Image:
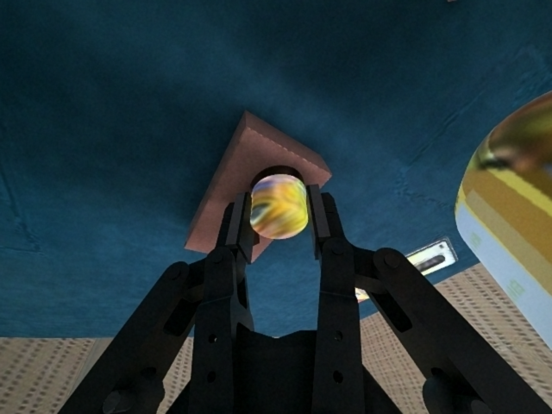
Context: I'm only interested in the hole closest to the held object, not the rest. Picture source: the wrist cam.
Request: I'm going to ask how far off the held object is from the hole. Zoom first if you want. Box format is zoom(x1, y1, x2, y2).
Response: zoom(210, 140, 330, 260)
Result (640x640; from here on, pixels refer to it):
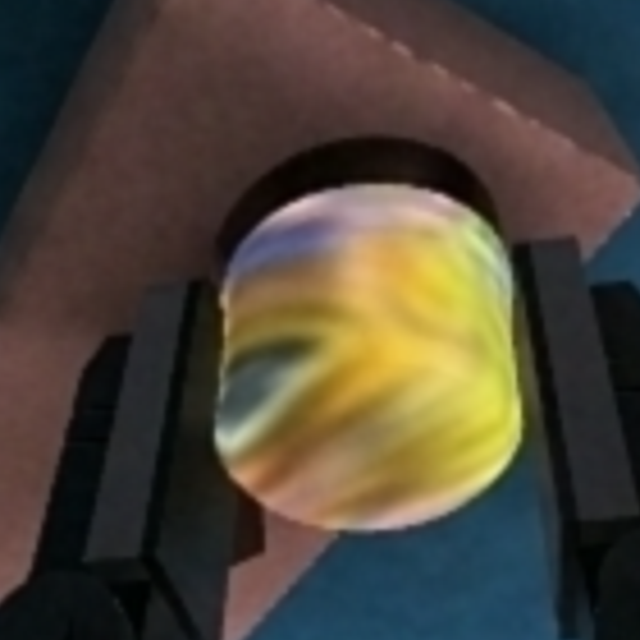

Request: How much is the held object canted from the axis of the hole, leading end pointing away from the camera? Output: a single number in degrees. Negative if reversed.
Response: -4

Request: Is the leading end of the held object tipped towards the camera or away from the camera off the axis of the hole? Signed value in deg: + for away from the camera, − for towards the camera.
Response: -4

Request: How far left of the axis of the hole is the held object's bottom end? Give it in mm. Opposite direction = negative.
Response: -0.3

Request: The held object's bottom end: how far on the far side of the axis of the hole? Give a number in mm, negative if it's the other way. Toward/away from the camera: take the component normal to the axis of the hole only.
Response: 0.2

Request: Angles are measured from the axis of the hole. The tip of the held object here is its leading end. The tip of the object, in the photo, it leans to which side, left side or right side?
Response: right

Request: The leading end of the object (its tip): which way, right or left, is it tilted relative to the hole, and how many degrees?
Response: Right, 8°

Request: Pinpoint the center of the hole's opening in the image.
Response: (357, 265)

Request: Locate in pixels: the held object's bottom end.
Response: (367, 295)

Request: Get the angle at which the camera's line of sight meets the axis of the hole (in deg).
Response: 38°

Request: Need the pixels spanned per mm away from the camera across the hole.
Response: 6.3

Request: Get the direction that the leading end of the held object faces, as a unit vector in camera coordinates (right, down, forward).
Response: [-0.01, -0.75, 0.67]

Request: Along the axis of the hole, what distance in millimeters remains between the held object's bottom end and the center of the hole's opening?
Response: 6.0 mm

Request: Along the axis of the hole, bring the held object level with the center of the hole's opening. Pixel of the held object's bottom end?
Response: (360, 265)

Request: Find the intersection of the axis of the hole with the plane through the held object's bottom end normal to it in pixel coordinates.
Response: (364, 295)

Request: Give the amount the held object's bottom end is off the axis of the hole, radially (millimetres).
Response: 0.4 mm
